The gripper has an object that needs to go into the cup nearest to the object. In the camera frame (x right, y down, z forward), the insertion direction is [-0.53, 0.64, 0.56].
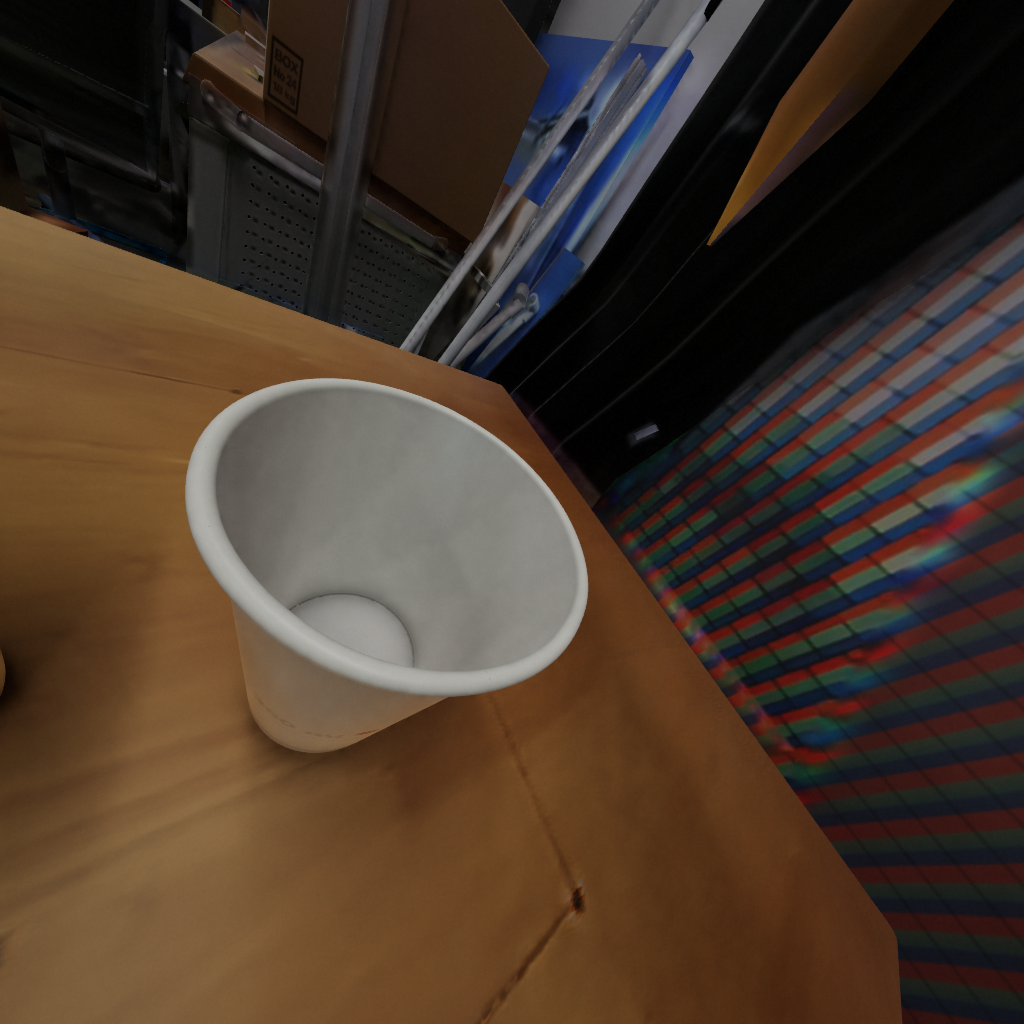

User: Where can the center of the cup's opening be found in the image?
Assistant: [443, 493]
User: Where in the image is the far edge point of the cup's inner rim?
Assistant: [493, 437]
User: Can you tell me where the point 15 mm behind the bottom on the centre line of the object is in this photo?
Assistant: [817, 105]
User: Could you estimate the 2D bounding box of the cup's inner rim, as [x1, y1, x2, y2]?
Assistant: [212, 383, 579, 670]
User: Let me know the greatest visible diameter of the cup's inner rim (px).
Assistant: 391 px
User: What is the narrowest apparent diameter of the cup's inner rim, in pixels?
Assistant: 252 px
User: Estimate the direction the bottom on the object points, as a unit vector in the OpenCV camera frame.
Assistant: [-0.52, 0.65, 0.56]
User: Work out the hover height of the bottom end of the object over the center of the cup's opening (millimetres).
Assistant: 63.6 mm
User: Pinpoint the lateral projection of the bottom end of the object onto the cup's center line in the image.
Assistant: [635, 180]
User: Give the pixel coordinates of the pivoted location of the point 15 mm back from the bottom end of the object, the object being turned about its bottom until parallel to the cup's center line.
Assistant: [818, 106]
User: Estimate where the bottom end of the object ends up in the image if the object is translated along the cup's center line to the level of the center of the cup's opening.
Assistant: [489, 524]
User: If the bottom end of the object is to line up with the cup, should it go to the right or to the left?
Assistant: left
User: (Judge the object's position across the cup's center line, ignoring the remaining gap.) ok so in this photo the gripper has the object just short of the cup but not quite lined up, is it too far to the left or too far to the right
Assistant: too far to the right
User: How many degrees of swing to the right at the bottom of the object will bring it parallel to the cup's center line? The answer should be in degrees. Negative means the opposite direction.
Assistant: -1
